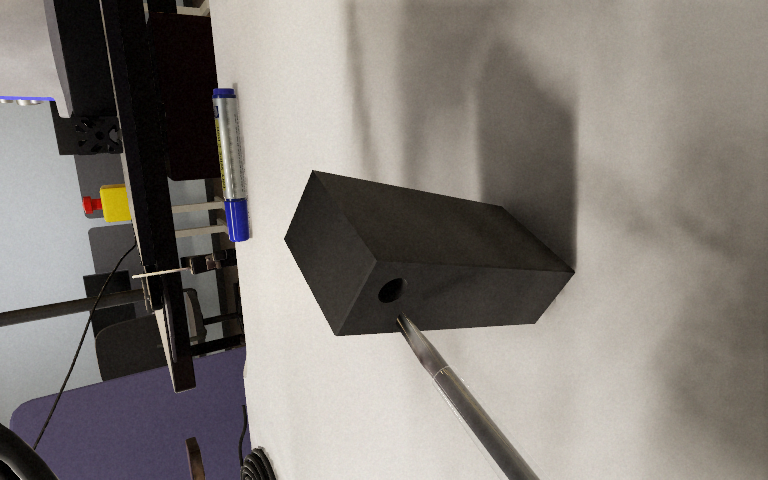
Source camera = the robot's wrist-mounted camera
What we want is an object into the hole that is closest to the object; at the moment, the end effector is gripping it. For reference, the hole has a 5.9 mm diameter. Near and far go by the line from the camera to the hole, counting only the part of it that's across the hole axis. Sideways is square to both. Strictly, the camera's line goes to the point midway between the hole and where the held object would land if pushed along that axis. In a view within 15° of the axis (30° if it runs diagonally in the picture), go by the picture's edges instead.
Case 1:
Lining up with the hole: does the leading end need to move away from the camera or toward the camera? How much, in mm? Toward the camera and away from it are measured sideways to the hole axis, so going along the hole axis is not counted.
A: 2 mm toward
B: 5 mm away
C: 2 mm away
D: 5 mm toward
D
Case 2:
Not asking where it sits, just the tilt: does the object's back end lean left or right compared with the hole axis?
right
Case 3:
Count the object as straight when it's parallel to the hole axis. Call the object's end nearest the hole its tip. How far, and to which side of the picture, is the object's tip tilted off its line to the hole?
3° to the left
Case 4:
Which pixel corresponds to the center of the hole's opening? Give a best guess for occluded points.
[392, 290]
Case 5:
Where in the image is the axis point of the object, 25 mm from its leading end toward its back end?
[487, 431]
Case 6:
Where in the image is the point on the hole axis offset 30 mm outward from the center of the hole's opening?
[496, 438]
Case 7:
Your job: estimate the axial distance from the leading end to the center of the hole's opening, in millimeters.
2 mm
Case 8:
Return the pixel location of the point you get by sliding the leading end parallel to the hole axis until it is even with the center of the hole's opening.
[393, 309]
